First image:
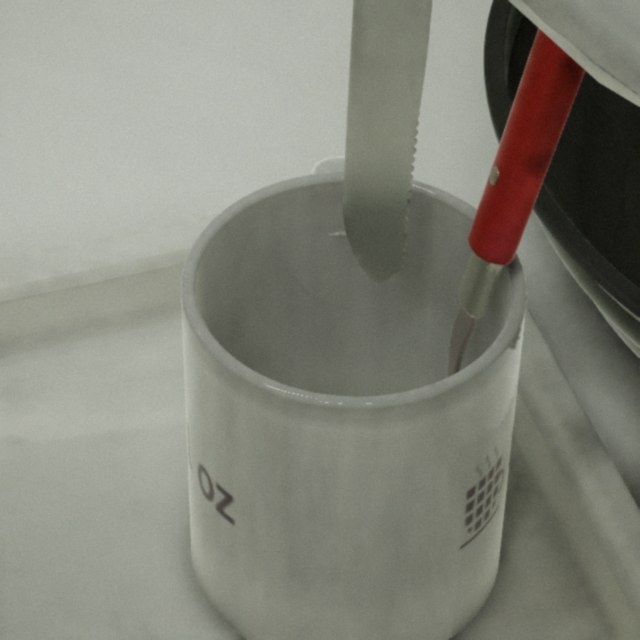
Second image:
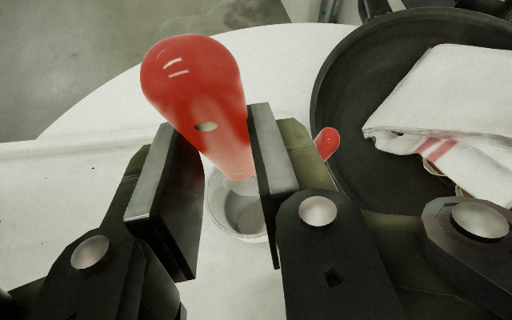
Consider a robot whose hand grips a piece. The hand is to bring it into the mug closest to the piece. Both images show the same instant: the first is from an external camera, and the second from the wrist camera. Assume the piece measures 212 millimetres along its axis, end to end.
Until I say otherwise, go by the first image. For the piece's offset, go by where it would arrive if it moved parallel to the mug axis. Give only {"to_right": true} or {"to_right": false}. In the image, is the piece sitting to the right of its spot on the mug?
{"to_right": true}
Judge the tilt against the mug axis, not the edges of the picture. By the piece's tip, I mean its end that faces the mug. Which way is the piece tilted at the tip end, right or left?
Left
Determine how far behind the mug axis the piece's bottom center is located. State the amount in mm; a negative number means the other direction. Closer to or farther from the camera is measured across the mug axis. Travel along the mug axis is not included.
-3
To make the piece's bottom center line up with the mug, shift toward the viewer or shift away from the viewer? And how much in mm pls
away, 3 mm
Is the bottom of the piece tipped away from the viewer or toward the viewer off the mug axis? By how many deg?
away, 5 degrees
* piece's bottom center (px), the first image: (380, 282)
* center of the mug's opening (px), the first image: (354, 281)
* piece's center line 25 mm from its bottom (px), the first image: (386, 208)
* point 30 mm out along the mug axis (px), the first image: (357, 184)
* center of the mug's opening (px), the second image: (248, 191)
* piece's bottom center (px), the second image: (254, 195)
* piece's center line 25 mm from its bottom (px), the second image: (252, 192)
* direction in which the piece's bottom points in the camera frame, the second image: [0.06, 0.22, 0.97]
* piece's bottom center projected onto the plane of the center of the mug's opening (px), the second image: (254, 196)
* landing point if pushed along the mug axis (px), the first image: (379, 290)
